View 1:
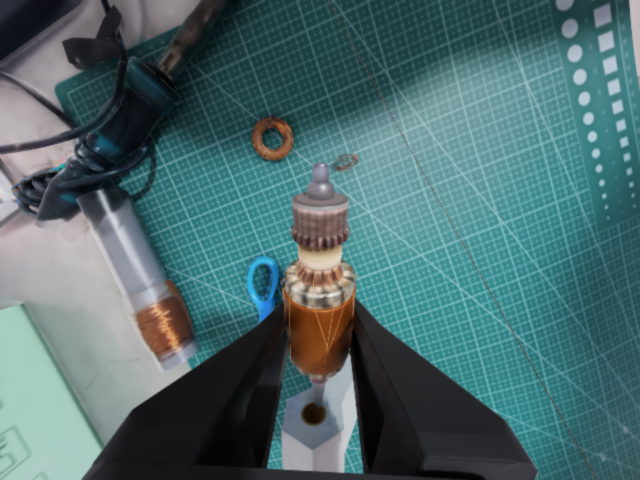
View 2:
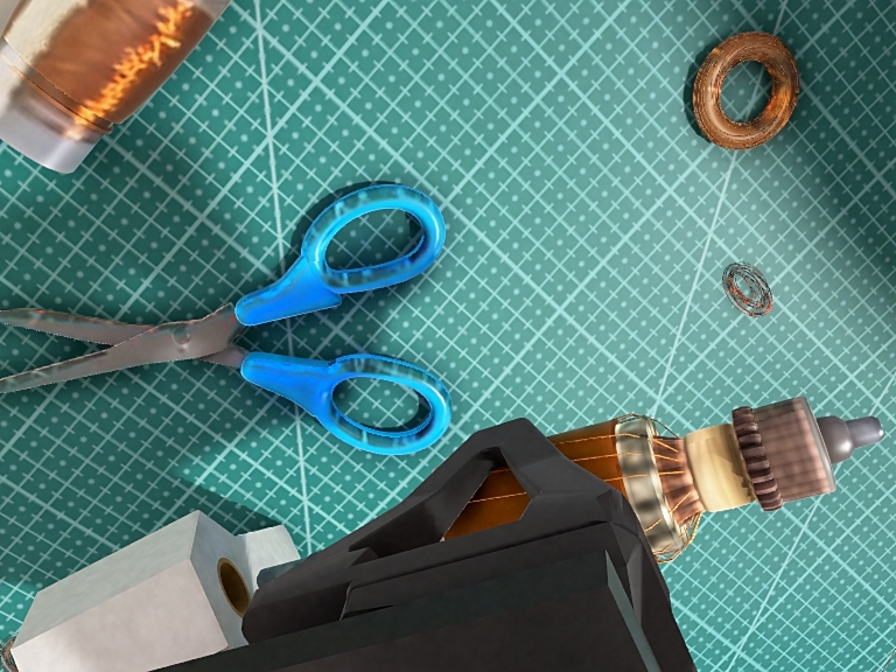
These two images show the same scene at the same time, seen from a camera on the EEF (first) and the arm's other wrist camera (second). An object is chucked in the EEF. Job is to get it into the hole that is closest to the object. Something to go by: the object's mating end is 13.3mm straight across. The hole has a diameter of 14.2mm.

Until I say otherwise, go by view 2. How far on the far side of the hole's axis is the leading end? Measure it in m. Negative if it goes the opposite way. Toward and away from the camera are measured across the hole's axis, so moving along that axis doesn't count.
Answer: 0.003
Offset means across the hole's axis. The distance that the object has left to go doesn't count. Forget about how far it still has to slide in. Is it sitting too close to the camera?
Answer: No
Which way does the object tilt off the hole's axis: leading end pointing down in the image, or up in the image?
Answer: Up
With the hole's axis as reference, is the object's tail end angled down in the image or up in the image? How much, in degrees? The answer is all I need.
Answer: Down, 10.9°
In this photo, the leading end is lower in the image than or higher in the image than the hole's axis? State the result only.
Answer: Lower
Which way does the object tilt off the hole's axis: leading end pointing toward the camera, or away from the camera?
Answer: Away
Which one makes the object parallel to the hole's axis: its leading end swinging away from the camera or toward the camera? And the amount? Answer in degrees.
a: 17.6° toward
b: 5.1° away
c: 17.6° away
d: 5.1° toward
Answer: a
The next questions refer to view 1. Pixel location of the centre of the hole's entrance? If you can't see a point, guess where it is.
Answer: (313, 413)
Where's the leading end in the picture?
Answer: (318, 402)
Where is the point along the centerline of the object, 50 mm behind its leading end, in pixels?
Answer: (319, 356)
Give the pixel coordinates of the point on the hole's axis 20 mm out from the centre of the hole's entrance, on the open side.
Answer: (313, 386)
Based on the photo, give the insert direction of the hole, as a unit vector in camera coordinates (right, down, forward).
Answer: [0.00, 0.99, 0.13]
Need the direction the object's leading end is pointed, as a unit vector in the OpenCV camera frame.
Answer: [-0.01, 0.88, 0.47]
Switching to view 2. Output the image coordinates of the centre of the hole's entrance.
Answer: (234, 587)
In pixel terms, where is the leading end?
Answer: (262, 581)
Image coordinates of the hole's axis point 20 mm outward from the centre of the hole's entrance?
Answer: (303, 552)
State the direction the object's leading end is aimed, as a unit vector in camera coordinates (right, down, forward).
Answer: [-0.89, 0.30, 0.33]
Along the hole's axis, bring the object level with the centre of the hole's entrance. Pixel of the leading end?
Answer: (242, 592)
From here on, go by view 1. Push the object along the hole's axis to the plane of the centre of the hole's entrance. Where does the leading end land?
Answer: (318, 410)
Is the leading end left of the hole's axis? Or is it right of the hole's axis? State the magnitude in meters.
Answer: Right, 0.003 m
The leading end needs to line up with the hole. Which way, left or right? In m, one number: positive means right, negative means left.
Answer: -0.003
